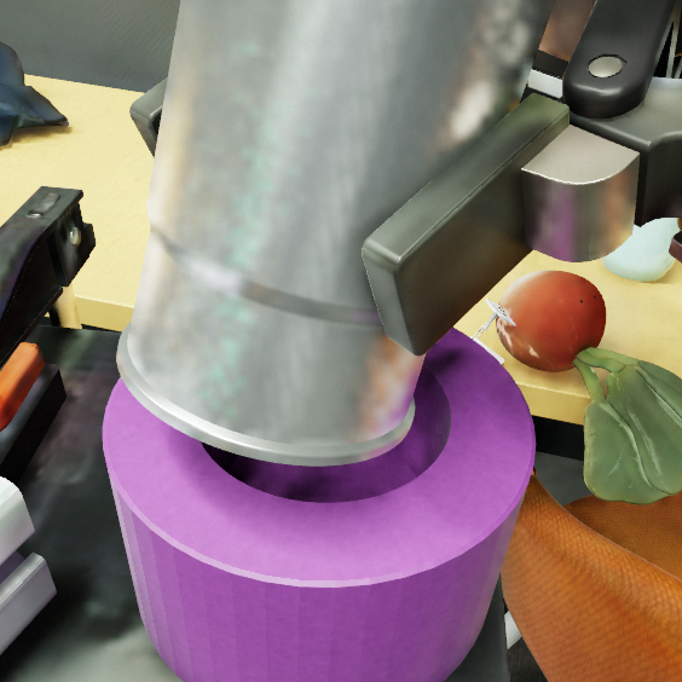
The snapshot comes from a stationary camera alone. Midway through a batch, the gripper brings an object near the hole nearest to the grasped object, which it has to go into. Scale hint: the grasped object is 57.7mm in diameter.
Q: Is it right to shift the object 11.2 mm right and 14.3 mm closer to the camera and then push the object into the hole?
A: Not yet. That move goes the wrong way. Swing the object's back end 13 degrees left and 10 degrees closer to the camera, pivoting on its bottom. Shift the object 11.2 mm right and 14.3 mm farther from the camera. Then slide it straight in.
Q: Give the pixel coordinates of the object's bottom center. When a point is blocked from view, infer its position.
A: (271, 374)
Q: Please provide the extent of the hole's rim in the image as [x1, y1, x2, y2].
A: [194, 330, 450, 502]
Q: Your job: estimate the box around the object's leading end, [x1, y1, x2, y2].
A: [117, 306, 411, 466]
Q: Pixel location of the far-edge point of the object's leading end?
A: (272, 313)
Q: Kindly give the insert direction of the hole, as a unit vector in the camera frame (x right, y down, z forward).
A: [-0.07, 0.77, 0.64]
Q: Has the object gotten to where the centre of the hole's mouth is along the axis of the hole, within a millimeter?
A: no
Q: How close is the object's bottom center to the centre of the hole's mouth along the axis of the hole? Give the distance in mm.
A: 20.3 mm
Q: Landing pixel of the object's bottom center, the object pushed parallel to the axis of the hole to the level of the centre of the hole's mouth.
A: (272, 448)
